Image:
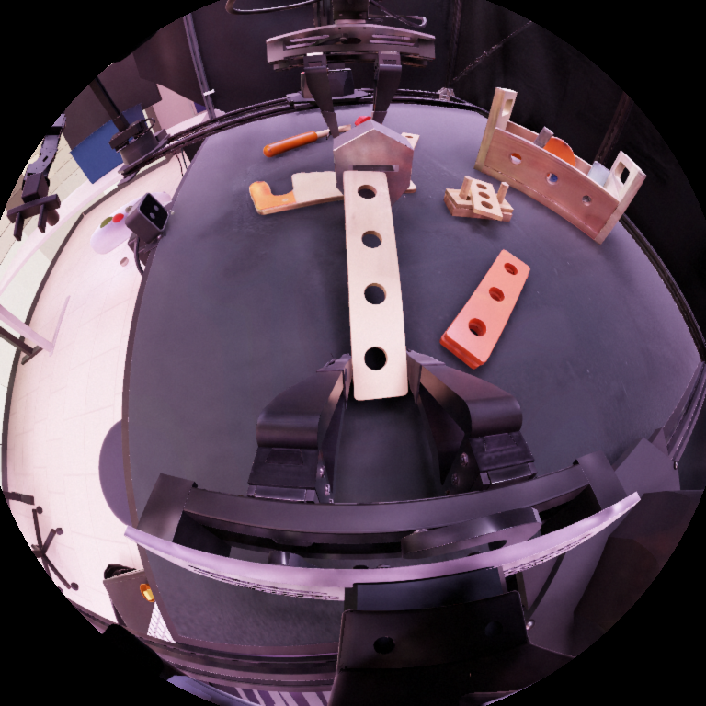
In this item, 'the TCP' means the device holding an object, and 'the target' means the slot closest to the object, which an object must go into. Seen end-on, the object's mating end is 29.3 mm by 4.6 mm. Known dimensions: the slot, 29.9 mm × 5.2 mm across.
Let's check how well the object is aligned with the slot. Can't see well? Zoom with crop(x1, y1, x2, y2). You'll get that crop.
crop(250, 110, 470, 330)
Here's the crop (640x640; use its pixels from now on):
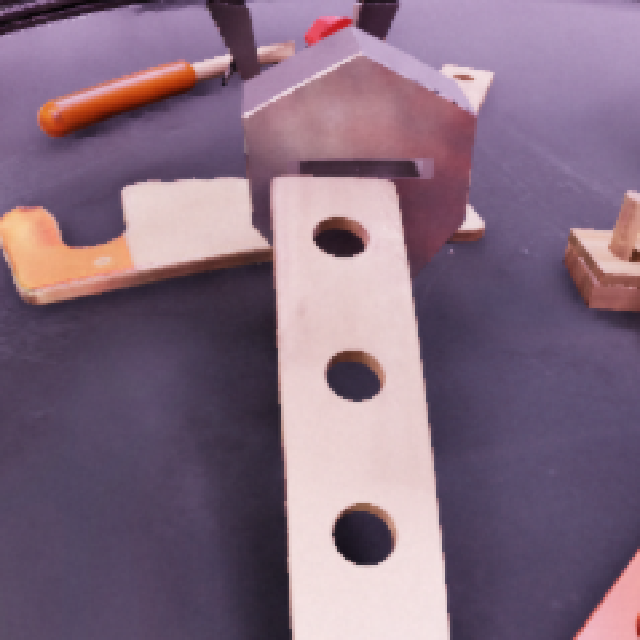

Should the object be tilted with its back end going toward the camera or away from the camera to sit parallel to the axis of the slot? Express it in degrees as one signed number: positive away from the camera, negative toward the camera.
-19

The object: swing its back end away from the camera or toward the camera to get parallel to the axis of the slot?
toward

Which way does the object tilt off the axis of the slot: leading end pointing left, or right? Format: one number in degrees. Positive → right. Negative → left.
4

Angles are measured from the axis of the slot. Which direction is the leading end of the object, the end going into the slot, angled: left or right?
right

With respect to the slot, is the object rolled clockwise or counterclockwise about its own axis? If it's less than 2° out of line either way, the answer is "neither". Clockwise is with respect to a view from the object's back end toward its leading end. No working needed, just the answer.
clockwise

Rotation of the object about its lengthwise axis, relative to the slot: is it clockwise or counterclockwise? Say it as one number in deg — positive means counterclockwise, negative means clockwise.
-5

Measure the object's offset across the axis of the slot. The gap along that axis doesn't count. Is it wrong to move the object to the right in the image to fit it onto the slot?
No

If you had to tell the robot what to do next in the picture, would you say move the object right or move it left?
I'd say move it right.
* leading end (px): (332, 182)
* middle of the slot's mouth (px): (360, 168)
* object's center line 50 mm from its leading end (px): (349, 349)
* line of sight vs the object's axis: 46°
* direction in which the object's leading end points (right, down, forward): [-0.05, -1.00, 0.08]
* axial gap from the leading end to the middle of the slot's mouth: 6 mm
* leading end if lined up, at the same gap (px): (363, 178)
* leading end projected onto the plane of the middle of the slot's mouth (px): (330, 172)
